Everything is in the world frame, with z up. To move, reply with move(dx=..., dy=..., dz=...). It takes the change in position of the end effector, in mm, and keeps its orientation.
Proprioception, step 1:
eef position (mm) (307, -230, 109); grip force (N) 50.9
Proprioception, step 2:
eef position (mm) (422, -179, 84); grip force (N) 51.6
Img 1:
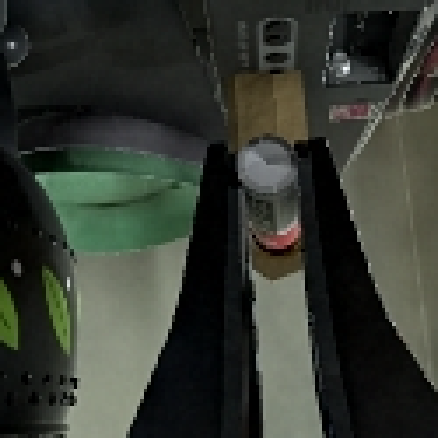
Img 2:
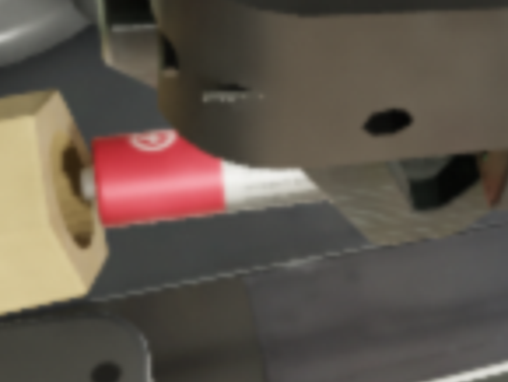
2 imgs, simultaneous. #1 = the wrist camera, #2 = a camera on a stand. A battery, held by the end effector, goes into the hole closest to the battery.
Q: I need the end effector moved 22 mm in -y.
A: move(dx=0, dy=-22, dz=0)
